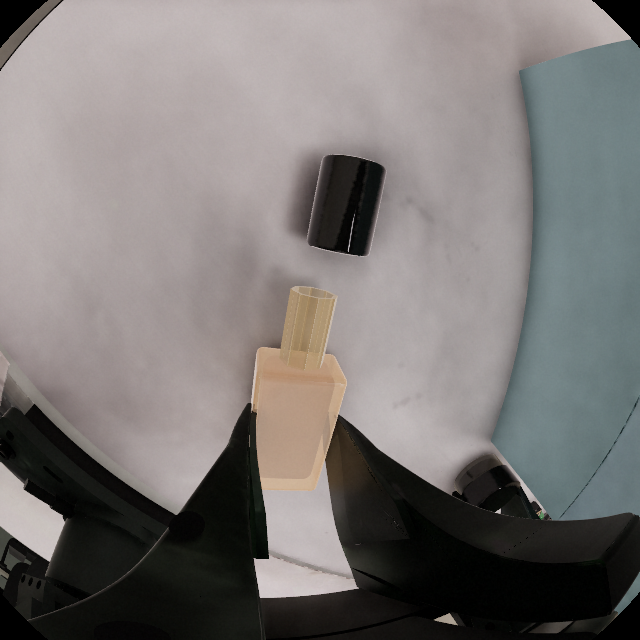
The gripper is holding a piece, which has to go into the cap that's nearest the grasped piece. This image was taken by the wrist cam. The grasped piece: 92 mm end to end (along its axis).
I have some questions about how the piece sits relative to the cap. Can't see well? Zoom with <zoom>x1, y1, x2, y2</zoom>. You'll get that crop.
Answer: <zoom>200, 210, 440, 450</zoom>
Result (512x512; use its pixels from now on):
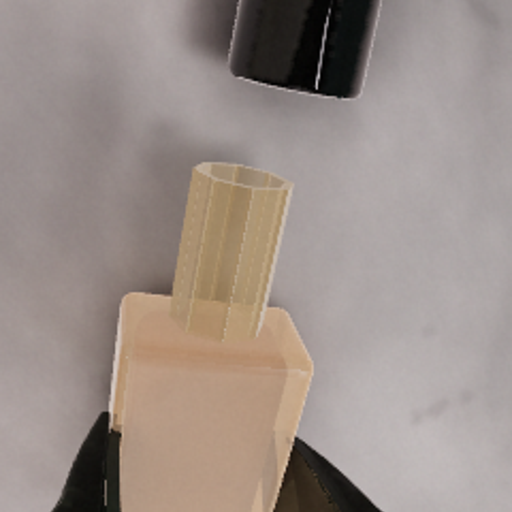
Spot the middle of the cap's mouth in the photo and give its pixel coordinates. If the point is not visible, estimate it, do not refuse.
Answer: (293, 84)
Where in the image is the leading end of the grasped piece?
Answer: (244, 175)
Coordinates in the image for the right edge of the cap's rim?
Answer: (350, 96)
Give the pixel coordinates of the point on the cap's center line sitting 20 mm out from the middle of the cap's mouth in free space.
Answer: (269, 204)
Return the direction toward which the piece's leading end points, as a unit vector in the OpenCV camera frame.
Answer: [0.19, -0.93, -0.30]
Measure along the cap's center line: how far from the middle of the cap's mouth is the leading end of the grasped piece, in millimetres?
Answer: 15.9 mm
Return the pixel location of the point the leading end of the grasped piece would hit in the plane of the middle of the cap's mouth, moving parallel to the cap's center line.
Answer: (262, 79)
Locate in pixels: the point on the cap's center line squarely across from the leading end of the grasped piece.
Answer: (274, 180)
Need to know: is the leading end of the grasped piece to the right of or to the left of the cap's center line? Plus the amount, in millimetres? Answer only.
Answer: 4.9 mm left
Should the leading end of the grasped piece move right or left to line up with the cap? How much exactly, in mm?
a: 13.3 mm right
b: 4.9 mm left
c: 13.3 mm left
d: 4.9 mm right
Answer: d
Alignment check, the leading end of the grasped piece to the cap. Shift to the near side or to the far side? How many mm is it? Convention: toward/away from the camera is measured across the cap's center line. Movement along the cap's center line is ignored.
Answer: Can't tell exactly from this view: probably between 10.0 mm to the near side and 4.0 mm to the far side. A closer look or another angle would help.
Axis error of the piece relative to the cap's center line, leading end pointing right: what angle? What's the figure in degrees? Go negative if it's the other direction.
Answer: 0.6
